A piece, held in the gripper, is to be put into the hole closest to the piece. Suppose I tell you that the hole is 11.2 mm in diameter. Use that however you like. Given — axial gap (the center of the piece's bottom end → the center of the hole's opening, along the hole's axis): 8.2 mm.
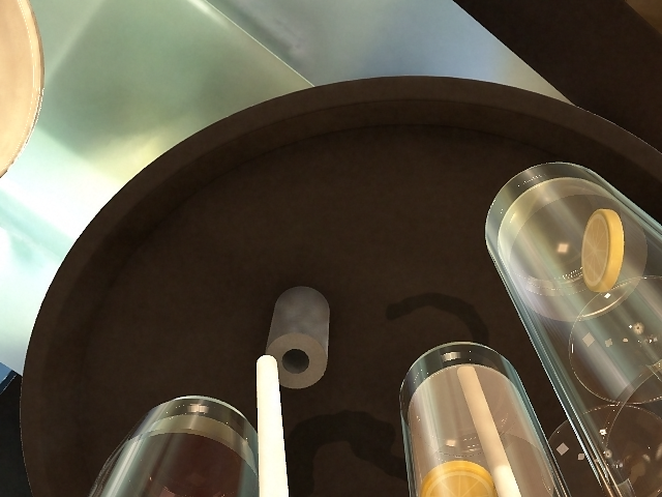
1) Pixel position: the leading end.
[266, 364]
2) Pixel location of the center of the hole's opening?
[295, 361]
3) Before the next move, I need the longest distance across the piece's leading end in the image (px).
20 px
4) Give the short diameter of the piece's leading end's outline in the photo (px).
19 px
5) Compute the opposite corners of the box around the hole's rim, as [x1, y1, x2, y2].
[281, 349, 309, 373]
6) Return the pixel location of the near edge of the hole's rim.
[297, 348]
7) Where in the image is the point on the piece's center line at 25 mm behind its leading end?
[268, 392]
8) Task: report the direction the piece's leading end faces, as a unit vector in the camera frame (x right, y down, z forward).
[-0.10, -0.26, 0.96]
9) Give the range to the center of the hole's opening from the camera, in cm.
31.0 cm
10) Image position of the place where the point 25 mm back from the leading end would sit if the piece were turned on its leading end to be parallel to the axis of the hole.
[260, 397]
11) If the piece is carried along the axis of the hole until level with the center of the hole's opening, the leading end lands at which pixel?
[268, 354]
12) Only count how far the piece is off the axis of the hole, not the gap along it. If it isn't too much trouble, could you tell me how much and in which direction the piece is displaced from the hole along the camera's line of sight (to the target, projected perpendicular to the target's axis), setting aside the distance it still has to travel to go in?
1.1 mm toward the camera
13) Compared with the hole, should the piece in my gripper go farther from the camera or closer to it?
It should go farther from the camera.
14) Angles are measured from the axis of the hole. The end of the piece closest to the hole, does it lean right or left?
It leans left.
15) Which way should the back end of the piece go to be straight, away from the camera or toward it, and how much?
Away from the camera, 6 degrees.
